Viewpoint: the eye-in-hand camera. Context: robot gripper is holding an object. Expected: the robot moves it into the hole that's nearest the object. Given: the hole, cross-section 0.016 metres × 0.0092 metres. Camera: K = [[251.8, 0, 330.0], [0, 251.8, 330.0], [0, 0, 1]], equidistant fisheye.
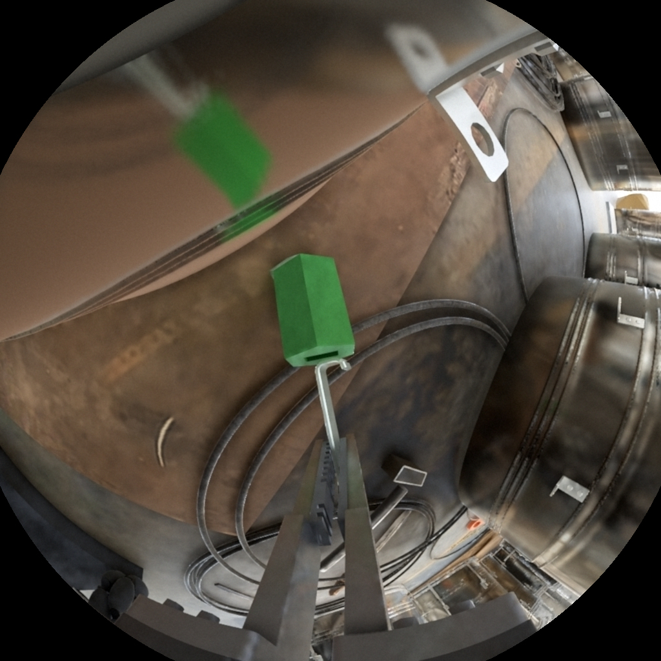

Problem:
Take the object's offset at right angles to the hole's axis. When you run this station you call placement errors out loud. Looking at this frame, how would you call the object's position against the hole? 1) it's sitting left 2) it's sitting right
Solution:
2

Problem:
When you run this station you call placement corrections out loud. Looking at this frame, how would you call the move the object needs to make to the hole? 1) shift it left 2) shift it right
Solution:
1

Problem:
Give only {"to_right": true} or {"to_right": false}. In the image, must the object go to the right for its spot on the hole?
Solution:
{"to_right": false}
